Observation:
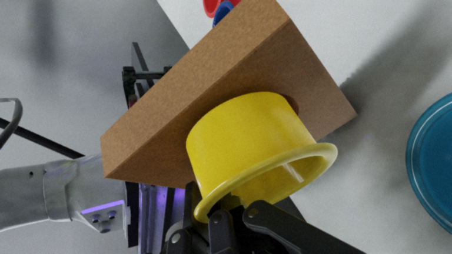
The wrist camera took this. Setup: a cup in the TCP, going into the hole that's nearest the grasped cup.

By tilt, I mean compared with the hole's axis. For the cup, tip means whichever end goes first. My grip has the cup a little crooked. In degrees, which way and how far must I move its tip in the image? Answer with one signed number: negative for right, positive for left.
-2°
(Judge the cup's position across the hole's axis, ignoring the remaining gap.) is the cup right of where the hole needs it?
no
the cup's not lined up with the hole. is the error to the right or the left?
to the left
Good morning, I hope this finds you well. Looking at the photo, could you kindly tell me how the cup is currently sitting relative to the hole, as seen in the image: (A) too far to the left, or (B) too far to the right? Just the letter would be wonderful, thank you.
A
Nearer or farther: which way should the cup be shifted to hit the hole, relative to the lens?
Farther
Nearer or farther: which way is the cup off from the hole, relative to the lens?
Nearer
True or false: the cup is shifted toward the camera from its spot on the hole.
True
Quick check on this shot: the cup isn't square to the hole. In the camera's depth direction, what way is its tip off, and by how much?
Toward the camera, 4°
